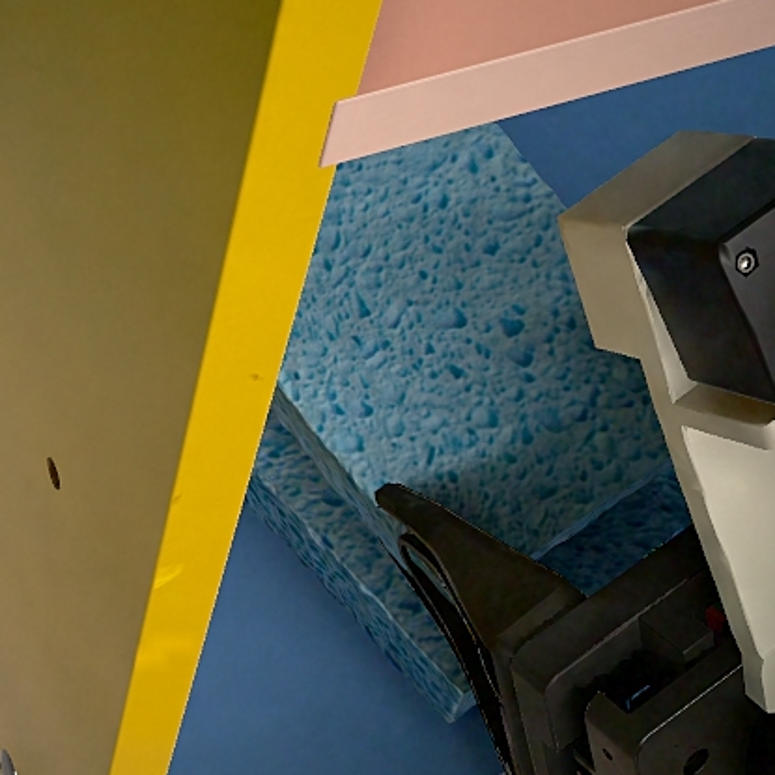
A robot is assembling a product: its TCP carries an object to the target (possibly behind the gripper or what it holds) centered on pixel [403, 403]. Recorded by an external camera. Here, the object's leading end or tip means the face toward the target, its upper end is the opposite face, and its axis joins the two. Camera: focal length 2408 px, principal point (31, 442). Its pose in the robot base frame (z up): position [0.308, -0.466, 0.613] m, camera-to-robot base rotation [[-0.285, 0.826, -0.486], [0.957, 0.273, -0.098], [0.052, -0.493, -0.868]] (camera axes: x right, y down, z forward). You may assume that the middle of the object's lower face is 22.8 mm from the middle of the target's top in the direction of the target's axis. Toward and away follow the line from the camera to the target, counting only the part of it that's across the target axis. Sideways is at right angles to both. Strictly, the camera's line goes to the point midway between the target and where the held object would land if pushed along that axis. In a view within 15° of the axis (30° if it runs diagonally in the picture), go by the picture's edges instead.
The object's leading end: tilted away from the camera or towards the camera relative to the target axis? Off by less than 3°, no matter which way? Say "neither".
Away
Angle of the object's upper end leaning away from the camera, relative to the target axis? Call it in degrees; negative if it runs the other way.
-11
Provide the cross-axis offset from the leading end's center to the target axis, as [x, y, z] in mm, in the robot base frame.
[7.7, 5.5, 0.0]
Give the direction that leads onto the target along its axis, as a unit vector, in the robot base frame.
[0.00, 0.00, -1.00]
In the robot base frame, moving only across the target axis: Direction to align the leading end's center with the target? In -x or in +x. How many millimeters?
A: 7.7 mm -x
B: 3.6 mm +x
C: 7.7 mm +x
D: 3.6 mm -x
C
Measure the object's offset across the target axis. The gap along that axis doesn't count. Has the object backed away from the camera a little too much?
Yes
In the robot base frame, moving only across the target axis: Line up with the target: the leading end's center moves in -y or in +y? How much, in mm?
5.5 mm +y
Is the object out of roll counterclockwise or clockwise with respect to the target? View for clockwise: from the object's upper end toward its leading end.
Clockwise
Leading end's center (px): (406, 313)
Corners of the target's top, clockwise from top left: (99, 305), (352, 143), (718, 505), (462, 700)
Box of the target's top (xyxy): [99, 143, 718, 700]
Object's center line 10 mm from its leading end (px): (413, 295)
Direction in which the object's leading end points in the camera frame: [0.00, 0.33, 0.94]
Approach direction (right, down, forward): [-0.05, 0.49, 0.87]
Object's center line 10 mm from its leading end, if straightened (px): (414, 287)
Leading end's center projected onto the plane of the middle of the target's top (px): (386, 368)
